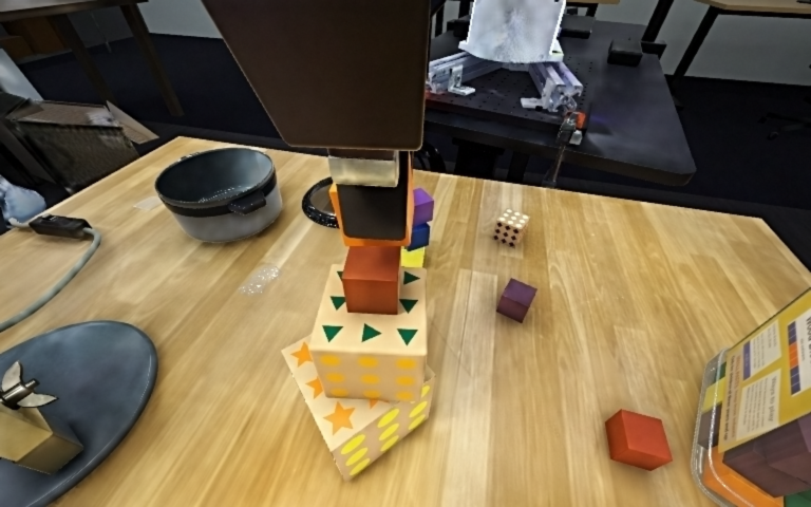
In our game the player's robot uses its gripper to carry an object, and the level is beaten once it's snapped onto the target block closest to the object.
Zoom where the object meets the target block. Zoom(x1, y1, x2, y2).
zoom(310, 200, 450, 340)
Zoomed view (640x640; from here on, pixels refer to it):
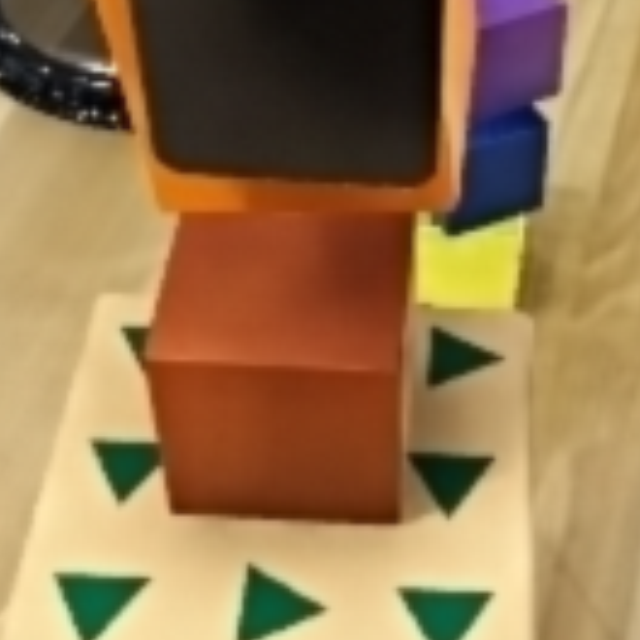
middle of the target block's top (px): (287, 268)
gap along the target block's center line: 21.4 mm
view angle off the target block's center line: 46°
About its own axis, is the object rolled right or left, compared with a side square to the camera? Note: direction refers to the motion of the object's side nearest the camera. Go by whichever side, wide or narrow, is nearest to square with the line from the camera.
left
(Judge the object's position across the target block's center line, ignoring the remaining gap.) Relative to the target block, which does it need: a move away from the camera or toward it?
away
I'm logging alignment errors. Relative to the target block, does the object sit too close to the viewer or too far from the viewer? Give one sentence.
It sits too close to the viewer.
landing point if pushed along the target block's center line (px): (334, 285)
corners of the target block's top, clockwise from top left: (186, 179), (418, 190), (401, 370), (138, 357)
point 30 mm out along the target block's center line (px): (268, 23)
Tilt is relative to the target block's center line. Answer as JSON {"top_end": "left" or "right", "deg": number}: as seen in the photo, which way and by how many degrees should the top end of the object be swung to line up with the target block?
{"top_end": "right", "deg": 6}
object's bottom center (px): (327, 118)
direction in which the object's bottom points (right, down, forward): [0.09, 0.71, 0.69]
